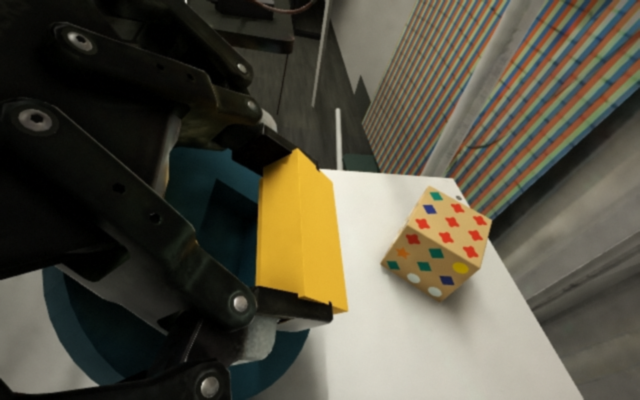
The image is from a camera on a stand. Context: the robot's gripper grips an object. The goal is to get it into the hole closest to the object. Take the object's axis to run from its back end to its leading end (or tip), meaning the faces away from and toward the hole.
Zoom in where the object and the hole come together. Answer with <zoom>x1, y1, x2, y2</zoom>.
<zoom>100, 110, 360, 370</zoom>
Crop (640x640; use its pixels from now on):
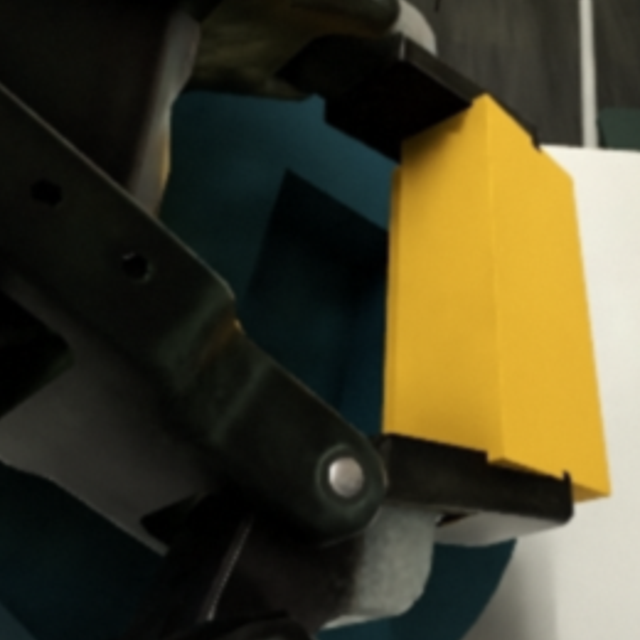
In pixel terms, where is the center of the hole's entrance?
(319, 338)
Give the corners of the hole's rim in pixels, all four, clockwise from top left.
(286, 167), (408, 244), (359, 538), (184, 483)
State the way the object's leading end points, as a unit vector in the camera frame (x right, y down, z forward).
[-0.86, 0.33, 0.40]
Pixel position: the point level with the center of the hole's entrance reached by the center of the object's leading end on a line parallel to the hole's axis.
(363, 360)
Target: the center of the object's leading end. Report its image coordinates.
(434, 325)
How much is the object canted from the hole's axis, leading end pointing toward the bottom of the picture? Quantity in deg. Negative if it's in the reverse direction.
-7
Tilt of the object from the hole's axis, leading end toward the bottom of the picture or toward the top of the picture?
Up
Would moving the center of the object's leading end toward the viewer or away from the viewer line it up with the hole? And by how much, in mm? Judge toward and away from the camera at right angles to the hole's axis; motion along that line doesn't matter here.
7 mm toward
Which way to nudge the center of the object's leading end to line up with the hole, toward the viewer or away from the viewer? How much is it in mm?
7 mm toward
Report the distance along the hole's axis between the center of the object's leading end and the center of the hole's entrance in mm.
20 mm
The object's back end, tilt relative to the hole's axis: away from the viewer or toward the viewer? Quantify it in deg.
7° away
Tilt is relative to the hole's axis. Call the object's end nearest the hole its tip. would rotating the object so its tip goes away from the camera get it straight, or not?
yes
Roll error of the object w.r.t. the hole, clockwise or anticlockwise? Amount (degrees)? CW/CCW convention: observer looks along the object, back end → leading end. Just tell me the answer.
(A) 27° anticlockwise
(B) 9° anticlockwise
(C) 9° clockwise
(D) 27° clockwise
B
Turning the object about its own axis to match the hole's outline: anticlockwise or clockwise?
Clockwise
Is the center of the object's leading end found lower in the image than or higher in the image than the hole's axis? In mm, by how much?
8 mm lower
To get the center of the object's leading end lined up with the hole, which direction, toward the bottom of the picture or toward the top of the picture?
Up
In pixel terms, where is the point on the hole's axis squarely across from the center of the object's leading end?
(390, 299)
